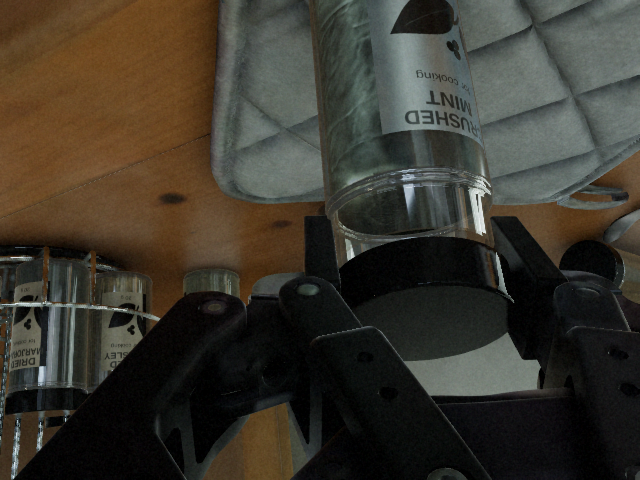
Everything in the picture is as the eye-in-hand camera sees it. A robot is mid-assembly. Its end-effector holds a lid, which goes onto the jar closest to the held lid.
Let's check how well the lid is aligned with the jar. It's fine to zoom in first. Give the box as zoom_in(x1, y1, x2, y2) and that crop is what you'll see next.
zoom_in(280, 150, 560, 430)
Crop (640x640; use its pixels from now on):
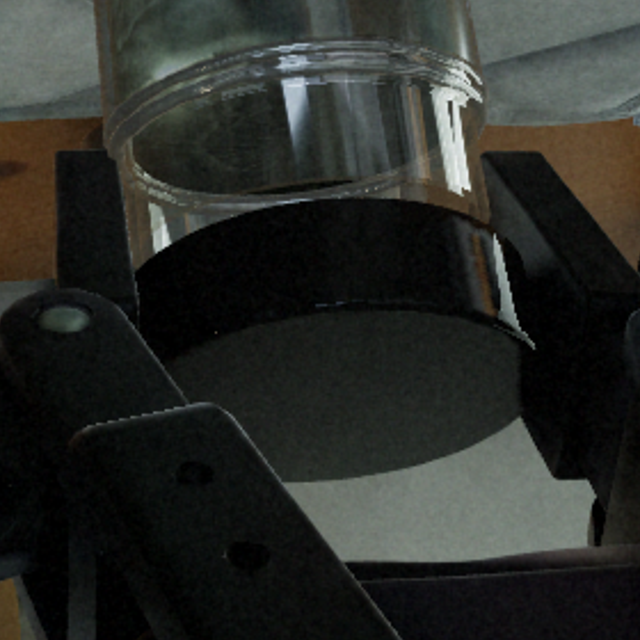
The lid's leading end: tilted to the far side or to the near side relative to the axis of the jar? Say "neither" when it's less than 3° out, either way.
far side
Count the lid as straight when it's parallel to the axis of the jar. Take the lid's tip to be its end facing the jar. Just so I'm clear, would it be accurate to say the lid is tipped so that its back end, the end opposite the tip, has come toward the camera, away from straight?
Yes
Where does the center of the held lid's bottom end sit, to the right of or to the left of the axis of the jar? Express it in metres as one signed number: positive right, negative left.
0.0001
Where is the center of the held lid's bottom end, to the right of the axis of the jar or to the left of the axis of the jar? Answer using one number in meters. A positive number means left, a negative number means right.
-0.0001
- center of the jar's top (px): [307, 242]
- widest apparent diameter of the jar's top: 366 px
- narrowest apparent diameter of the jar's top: 110 px
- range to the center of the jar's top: 16.1 cm
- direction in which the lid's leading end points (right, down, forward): [-0.04, -0.84, 0.54]
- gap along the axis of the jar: 0.0072 m
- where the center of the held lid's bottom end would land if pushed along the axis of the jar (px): [309, 243]
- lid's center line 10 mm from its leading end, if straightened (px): [328, 393]
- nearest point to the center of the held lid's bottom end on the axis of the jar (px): [315, 303]
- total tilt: 13°
